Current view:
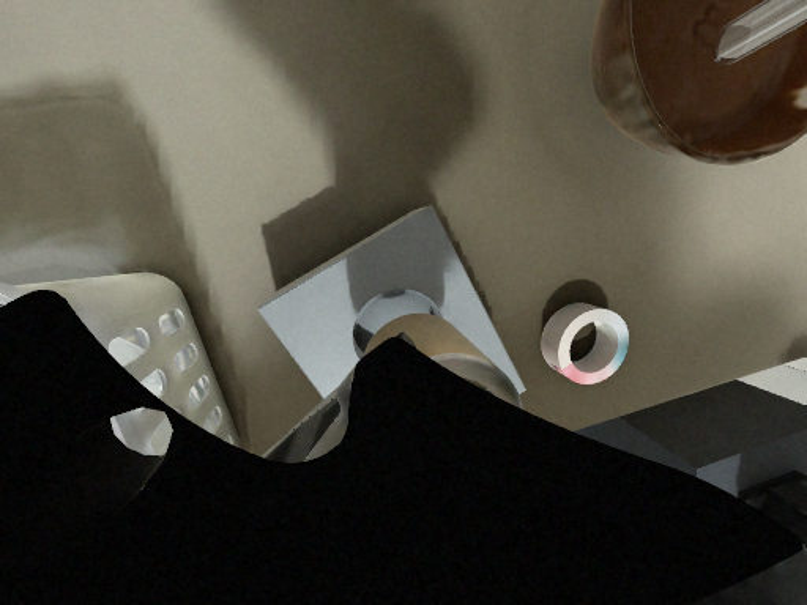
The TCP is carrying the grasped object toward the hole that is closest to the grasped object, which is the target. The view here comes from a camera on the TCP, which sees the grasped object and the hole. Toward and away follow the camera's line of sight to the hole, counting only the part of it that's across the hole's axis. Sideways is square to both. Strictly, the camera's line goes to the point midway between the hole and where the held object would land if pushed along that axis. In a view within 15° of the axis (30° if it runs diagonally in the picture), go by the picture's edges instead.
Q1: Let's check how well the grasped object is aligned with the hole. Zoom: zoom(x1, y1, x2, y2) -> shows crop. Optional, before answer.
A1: zoom(300, 210, 530, 440)
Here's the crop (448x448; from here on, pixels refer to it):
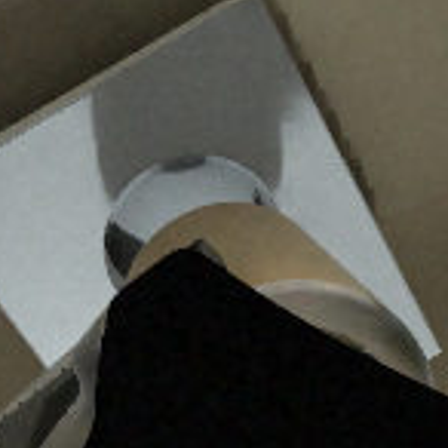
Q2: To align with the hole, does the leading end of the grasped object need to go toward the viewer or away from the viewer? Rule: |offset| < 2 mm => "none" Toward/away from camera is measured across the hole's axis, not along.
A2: Toward
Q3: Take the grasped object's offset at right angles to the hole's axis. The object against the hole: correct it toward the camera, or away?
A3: toward the camera
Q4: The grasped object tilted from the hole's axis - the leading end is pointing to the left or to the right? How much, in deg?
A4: Right, 2 degrees
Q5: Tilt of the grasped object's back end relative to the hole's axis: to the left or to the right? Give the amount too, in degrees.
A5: Left, 2 degrees
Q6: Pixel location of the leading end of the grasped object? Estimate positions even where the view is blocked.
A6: (228, 305)
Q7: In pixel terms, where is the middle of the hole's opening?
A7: (195, 244)
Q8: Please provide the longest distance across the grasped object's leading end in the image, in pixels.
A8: 212 px
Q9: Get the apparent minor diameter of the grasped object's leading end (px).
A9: 193 px
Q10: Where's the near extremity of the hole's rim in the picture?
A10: (152, 166)
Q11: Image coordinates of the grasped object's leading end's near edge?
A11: (179, 215)
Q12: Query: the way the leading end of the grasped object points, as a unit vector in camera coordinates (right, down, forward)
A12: [-0.15, -0.21, 0.97]
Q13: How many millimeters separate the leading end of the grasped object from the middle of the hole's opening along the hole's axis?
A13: 26 mm
